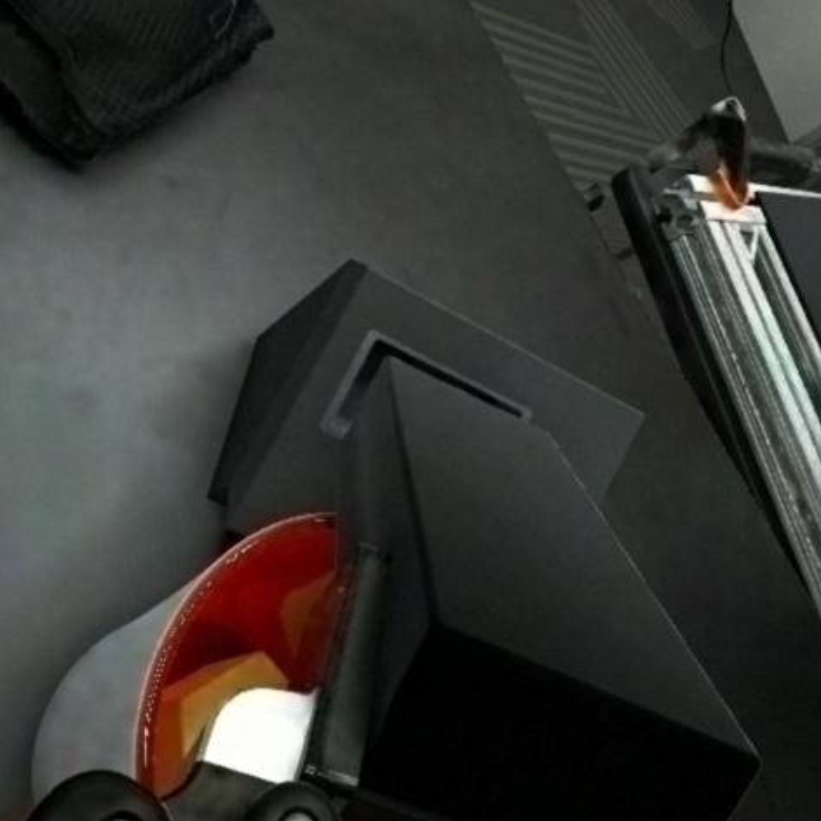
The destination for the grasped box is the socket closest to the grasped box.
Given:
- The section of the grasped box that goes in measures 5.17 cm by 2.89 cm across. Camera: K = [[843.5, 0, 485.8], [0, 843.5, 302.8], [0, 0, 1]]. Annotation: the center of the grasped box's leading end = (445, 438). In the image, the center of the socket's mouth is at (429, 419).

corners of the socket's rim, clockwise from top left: (376, 337), (523, 412), (479, 497), (328, 427)
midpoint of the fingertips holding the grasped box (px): (498, 629)
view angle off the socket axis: 18 deg
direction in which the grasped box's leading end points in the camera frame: [-0.15, -0.20, 0.97]
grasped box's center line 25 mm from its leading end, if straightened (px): (468, 464)
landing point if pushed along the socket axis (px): (427, 417)
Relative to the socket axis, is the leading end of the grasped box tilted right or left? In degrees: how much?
7 deg right
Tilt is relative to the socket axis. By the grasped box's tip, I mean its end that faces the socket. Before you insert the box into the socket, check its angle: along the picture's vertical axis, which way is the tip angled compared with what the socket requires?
Up
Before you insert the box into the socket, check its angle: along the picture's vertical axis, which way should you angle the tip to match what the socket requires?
Down
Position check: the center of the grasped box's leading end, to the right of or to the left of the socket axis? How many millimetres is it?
0.6 mm left
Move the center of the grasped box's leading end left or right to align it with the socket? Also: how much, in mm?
0.6 mm right
